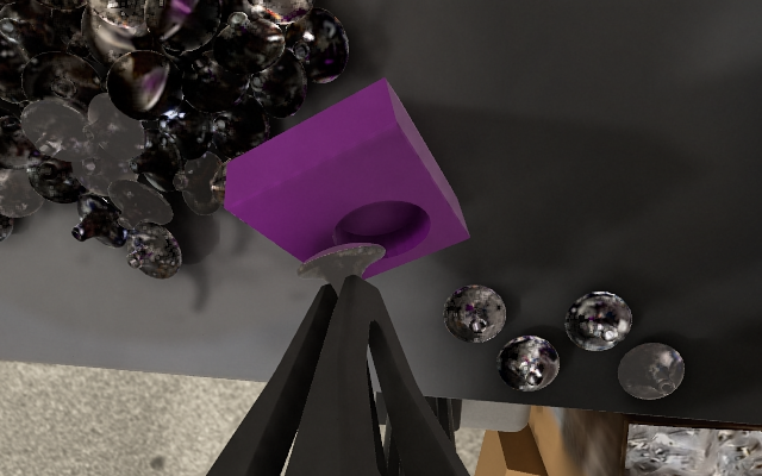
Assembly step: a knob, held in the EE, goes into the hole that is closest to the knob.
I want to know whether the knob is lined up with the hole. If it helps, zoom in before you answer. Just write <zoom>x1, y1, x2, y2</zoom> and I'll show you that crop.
<zoom>190, 20, 530, 360</zoom>
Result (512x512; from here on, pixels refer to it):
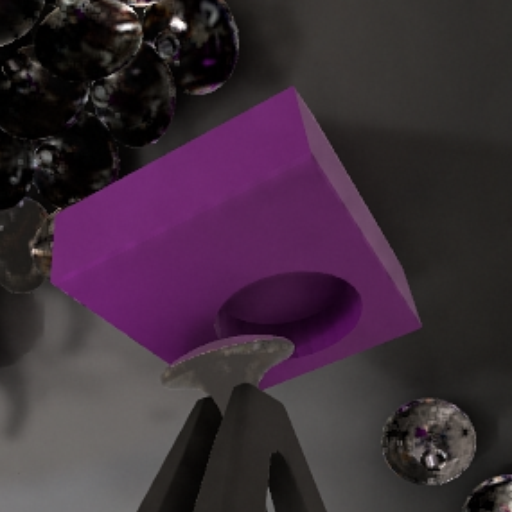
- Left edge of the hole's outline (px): [215, 331]
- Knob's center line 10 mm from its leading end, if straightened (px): [227, 381]
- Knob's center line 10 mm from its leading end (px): [233, 385]
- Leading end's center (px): [222, 342]
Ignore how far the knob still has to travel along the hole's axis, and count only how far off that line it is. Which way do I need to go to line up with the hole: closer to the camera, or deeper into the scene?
Deeper into the scene.
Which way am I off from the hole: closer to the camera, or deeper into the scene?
Closer to the camera.
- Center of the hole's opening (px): [289, 319]
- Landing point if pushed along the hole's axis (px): [220, 326]
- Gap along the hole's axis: 4 mm
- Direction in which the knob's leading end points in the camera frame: [-0.27, -0.94, 0.22]
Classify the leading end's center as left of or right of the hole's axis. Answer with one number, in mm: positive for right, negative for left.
-16
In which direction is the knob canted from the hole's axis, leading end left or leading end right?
Left
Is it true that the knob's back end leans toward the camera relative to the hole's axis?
No
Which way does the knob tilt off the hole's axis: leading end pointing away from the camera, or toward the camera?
Toward
